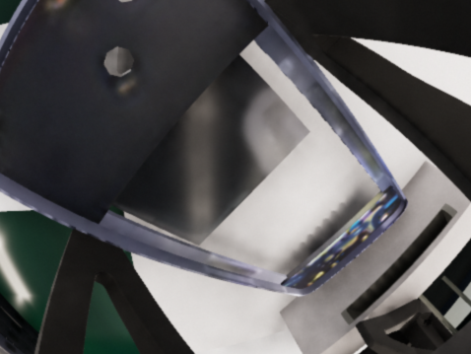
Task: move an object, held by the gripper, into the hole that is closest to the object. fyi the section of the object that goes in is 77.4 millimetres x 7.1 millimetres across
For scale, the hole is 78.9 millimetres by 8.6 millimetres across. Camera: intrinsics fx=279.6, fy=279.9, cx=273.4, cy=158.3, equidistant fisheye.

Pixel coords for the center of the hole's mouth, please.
(400, 266)

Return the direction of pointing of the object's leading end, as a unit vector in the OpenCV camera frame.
[0.60, 0.47, 0.65]

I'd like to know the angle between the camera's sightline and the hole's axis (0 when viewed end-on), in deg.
20°

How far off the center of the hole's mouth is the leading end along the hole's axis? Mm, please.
15 mm

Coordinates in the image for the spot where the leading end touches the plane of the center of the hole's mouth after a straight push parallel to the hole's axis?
(365, 257)

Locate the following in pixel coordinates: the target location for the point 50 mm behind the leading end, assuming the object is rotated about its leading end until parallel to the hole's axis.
(303, 219)

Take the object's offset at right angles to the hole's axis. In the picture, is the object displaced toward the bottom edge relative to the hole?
No

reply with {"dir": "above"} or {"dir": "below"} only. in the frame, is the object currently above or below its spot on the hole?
{"dir": "above"}

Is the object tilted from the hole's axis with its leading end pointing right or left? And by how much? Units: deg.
left, 3°

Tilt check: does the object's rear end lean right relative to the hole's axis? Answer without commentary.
yes

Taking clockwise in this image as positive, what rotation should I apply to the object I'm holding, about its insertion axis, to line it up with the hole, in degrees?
-5°

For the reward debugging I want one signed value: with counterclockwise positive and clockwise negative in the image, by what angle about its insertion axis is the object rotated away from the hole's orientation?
-5°

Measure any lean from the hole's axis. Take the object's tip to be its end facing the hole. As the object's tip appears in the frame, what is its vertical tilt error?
Tip tilted up

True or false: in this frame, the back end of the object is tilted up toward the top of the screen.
False

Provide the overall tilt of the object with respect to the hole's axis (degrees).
5°
